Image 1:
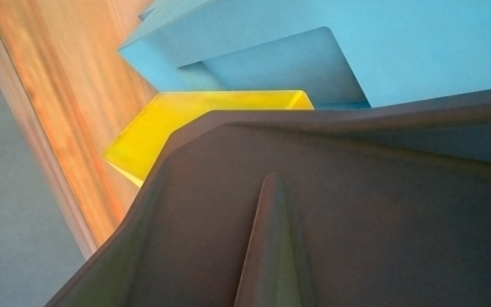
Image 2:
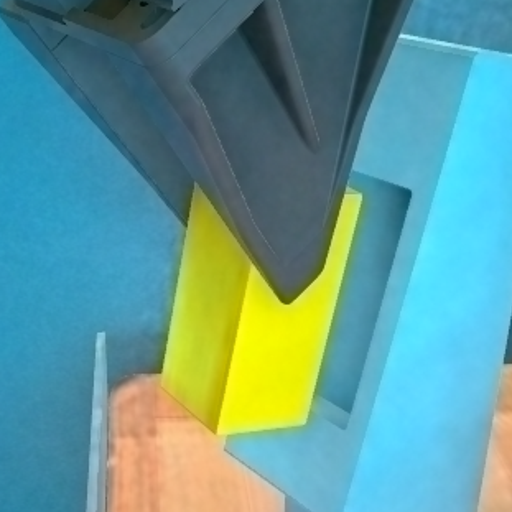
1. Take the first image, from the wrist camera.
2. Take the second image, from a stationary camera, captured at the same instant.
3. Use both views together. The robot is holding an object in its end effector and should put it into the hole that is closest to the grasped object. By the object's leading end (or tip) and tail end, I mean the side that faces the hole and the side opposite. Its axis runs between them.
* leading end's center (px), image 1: (241, 127)
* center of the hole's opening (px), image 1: (260, 94)
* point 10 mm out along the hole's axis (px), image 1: (243, 121)
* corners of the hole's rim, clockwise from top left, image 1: (172, 68), (328, 24), (383, 131), (229, 127)
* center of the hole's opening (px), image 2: (335, 296)
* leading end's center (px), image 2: (299, 294)
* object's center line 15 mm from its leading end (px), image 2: (250, 297)
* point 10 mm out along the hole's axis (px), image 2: (305, 297)
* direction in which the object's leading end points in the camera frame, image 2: [0.90, -0.11, 0.41]
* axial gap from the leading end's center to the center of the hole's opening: 12.4 mm
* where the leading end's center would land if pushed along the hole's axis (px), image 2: (336, 294)
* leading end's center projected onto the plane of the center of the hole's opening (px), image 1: (262, 94)
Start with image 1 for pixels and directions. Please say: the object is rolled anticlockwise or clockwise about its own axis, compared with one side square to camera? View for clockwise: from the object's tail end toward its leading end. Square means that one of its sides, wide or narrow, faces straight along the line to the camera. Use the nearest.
clockwise
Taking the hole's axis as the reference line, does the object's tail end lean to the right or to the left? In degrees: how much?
left, 5°
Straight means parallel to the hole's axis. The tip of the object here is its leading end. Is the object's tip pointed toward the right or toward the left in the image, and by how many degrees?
Toward the right, 5°
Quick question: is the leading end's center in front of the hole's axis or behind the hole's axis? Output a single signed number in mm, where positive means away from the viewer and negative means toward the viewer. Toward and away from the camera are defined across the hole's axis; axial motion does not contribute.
-0.6
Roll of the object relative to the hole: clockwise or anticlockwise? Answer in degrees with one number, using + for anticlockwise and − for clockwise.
-2
